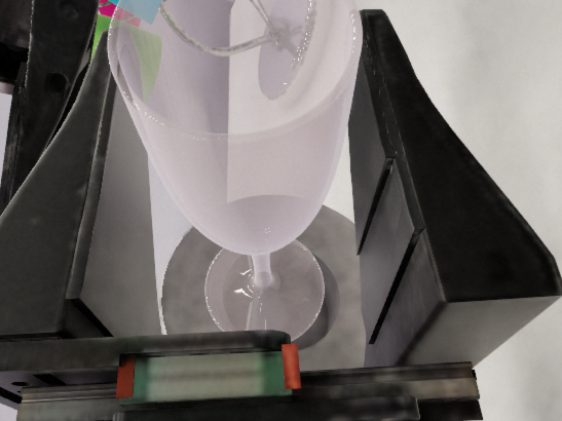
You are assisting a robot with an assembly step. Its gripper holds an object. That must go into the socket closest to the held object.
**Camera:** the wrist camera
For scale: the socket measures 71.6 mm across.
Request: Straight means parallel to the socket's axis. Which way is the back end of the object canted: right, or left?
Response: It's canted left.

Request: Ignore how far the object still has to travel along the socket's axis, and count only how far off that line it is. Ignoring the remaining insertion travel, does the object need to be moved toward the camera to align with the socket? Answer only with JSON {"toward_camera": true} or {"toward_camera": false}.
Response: {"toward_camera": false}

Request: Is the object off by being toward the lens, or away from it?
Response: Toward the lens, 3.2 mm.

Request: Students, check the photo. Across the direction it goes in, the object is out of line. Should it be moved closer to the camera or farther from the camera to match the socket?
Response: Farther

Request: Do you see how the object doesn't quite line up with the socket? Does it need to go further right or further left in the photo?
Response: It needs to go further right.

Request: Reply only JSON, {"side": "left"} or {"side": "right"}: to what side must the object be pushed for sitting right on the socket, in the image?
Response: {"side": "right"}

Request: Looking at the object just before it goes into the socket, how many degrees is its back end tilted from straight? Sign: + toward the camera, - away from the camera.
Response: +10°
